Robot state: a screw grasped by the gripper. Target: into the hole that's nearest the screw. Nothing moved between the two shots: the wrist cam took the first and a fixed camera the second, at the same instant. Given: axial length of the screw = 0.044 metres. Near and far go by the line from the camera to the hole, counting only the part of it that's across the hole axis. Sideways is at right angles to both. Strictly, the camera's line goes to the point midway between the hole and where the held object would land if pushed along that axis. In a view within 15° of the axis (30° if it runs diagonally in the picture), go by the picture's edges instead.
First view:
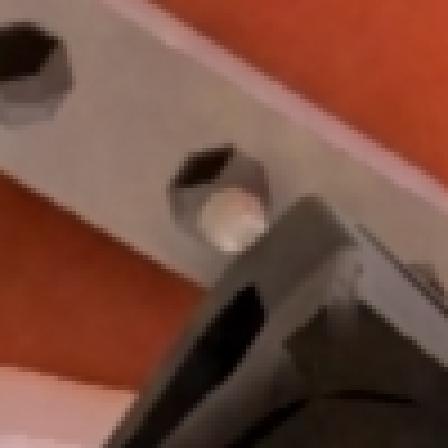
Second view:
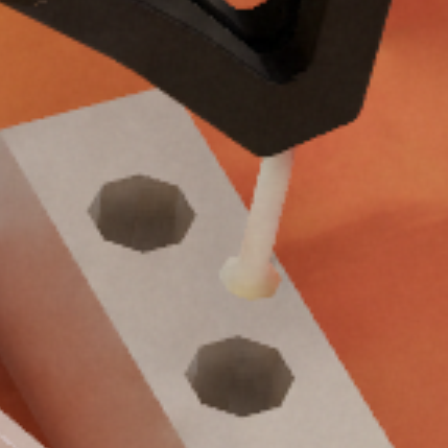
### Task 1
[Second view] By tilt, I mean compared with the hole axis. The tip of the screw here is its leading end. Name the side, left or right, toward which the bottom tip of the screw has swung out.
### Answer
left
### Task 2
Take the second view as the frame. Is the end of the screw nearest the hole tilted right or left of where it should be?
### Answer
left
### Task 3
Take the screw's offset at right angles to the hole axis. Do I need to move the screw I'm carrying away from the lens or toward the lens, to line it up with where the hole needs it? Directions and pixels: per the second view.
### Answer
I need to move it toward the lens.
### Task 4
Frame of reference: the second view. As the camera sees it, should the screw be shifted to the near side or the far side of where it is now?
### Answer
the near side
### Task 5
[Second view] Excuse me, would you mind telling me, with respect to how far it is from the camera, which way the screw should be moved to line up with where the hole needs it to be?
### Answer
Nearer the camera
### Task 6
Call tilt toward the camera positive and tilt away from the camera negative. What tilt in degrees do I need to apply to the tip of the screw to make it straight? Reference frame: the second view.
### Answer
-6°
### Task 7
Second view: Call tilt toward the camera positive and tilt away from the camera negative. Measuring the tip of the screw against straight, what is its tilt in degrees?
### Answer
+6°
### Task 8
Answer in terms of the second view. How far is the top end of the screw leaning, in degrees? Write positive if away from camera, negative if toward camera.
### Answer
+6°
